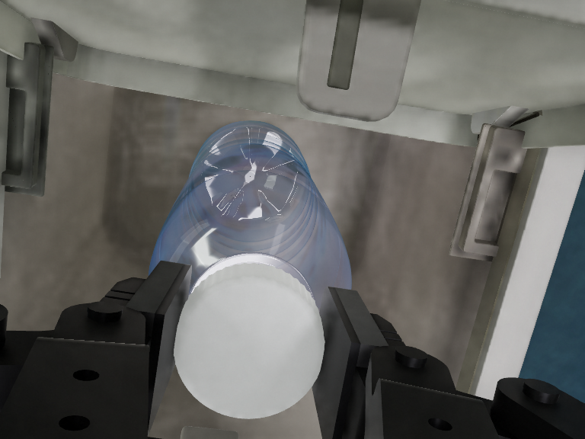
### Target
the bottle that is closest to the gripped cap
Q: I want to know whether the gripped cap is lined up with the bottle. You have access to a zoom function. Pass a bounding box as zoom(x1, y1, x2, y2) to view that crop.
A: zoom(120, 210, 340, 430)
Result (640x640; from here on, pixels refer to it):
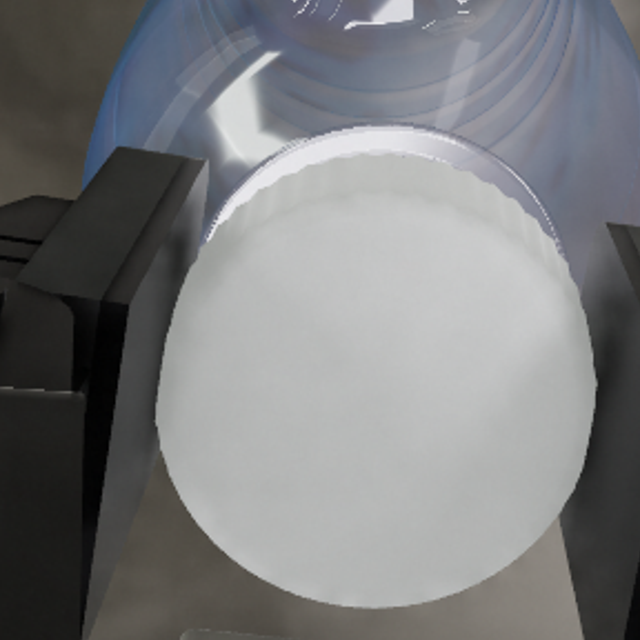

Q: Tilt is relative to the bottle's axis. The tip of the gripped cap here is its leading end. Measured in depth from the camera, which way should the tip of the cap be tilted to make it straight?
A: Toward the camera

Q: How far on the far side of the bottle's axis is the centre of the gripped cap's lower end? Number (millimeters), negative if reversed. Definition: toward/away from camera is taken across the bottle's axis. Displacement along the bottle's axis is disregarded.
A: 0.1

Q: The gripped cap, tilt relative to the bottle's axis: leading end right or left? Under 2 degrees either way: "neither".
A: neither

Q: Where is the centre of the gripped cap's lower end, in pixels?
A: (380, 353)

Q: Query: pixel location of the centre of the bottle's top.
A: (382, 305)

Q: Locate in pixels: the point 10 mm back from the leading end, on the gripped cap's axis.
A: (377, 405)

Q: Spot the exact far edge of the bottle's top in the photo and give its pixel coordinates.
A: (384, 476)

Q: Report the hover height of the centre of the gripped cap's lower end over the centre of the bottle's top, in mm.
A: 8.2 mm

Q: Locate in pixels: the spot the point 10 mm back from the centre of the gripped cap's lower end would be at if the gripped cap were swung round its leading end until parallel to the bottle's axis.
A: (381, 420)

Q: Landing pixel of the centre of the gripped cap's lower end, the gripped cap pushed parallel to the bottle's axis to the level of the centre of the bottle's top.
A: (379, 306)

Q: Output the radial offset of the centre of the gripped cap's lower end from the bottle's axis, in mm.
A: 0.2 mm
